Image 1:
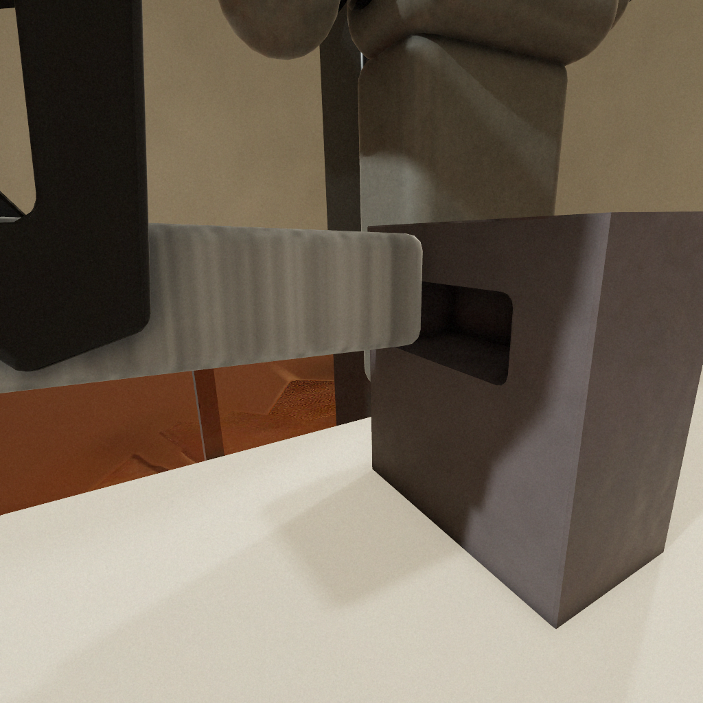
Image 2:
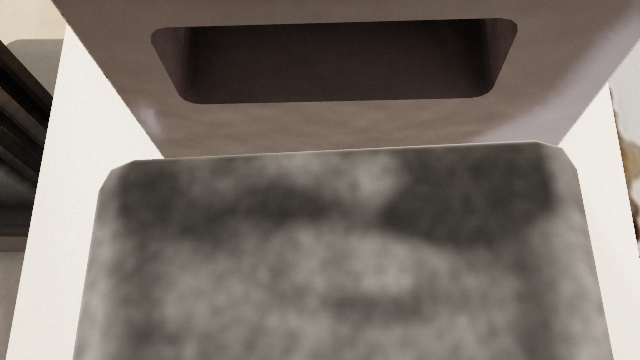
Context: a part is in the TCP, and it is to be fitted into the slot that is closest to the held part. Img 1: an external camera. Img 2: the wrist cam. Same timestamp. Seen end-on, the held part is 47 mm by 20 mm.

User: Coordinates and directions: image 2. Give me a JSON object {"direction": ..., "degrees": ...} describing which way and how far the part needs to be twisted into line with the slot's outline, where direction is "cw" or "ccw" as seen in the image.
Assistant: {"direction": "cw", "degrees": 3}
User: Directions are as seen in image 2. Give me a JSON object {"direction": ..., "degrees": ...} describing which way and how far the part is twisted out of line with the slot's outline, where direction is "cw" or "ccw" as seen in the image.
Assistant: {"direction": "ccw", "degrees": 3}
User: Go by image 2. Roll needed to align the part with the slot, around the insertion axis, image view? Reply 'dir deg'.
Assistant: cw 3
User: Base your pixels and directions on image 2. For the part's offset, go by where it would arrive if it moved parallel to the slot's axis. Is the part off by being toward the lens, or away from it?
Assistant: Toward the lens, 11.5 mm.
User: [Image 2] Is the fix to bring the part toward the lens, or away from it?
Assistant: Away from the lens, 11.5 mm.
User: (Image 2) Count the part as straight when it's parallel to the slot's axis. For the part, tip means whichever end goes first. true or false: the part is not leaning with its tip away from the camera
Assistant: false
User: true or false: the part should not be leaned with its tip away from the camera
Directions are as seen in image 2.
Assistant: true
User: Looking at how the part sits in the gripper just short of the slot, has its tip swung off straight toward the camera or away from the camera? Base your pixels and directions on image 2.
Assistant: Its tip has swung 3° away from the camera.
